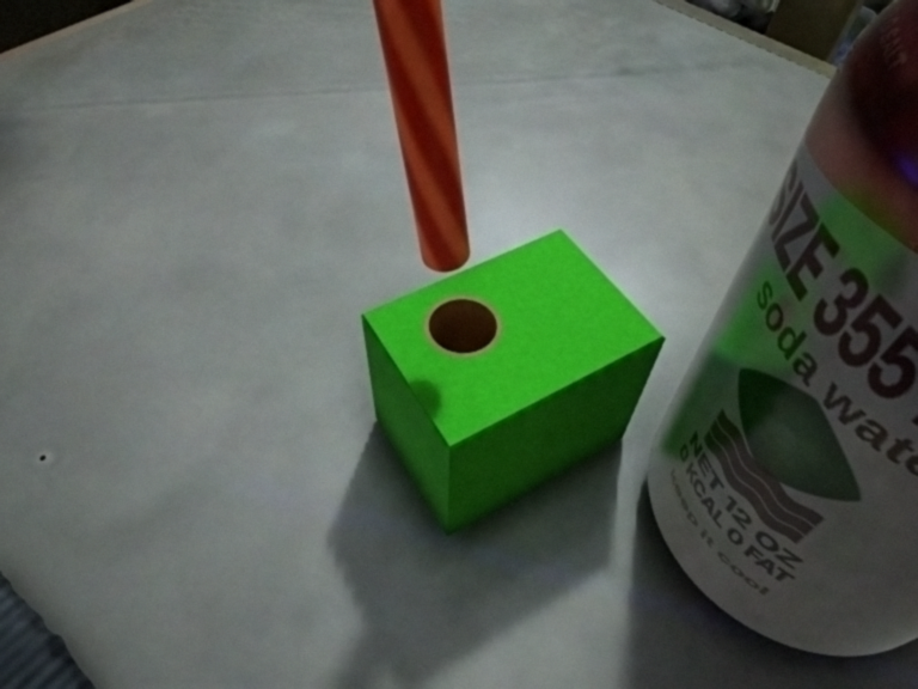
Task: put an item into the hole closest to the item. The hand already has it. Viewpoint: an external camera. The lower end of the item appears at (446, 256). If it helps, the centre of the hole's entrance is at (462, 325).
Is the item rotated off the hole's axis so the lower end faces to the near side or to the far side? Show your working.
If it were straight, the item would be seen about 44° from end-on
It's seen about 47° from end-on
Its upper end leans 47 - 44 = 3° to the far side, so its lower end points to the near side
Final answer: Near side
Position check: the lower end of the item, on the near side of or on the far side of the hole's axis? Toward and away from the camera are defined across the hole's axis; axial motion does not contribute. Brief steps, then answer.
Lower end at (446, 256), hole at (462, 325)
Gap along the axis ≈ 20.8 mm
Pushed straight in, it lands at (445, 328)
Its miss has a component of 3.8 px to the near side
Scale that way ≈ 3.93 px/mm
Offset = 3.8 / 3.93 = 1.0 mm
Final answer: Near side
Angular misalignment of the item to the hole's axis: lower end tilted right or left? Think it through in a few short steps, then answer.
Lower end at (446, 256)
30 mm back along its center line: (422, 103)
If it were straight, that would be at (447, 109)
The difference has a component of 25.6 px left
At about 7.01 px/mm, that's 25.6 / 7.01 = 3.7 mm
Its upper end leans asin(3.7 / 30) = 7° that way, so its lower end points right
Final answer: Right
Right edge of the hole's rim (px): (496, 326)
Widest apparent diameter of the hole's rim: 68 px
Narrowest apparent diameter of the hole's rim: 53 px
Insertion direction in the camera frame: [-0.02, 0.59, 0.80]
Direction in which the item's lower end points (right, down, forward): [0.10, 0.64, 0.76]
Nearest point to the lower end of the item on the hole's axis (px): (465, 253)
